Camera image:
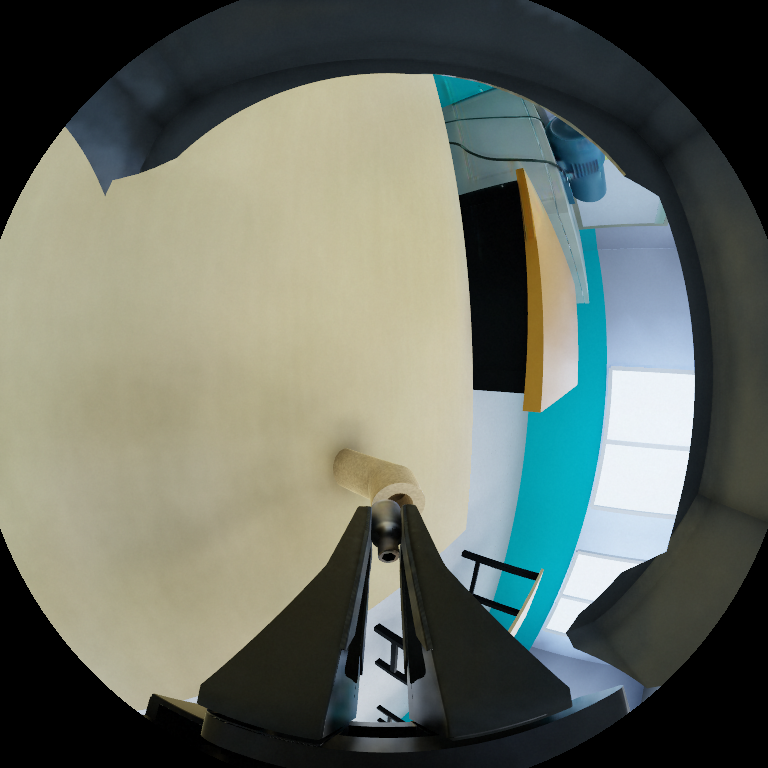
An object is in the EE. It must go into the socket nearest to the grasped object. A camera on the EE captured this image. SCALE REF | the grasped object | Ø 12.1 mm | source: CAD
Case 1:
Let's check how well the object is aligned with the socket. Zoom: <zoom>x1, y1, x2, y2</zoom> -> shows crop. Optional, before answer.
<zoom>330, 420, 480, 570</zoom>
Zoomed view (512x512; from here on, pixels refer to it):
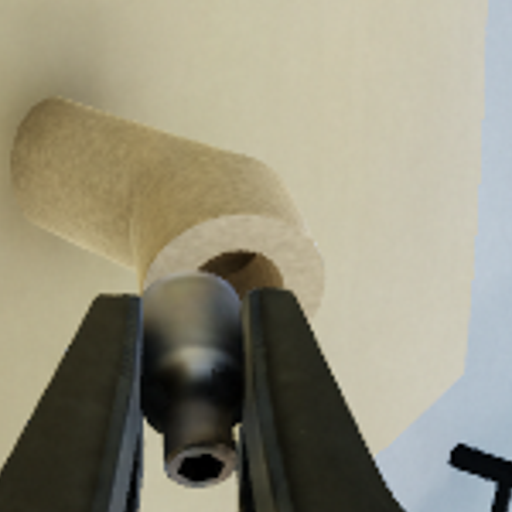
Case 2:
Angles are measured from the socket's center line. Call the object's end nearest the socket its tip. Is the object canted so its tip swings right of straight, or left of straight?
Right
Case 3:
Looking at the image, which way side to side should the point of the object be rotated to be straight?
Left
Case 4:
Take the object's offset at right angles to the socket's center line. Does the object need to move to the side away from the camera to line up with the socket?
Yes
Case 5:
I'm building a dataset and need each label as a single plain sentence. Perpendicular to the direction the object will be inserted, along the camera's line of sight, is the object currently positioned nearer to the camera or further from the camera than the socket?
It is positioned nearer to the camera.
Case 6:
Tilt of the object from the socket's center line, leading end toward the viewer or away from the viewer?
toward
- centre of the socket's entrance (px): (234, 293)
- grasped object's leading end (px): (187, 307)
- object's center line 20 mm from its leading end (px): (199, 441)
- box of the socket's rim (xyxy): [184, 250, 284, 333]
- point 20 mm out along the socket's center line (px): (264, 389)
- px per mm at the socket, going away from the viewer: 6.1
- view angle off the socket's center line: 36°
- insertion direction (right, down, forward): [-0.12, -0.17, 0.98]
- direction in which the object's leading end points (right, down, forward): [-0.05, -0.28, 0.96]
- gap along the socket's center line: 14 mm
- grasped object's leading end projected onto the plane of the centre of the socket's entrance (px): (173, 243)
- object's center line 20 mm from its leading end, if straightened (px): (213, 424)
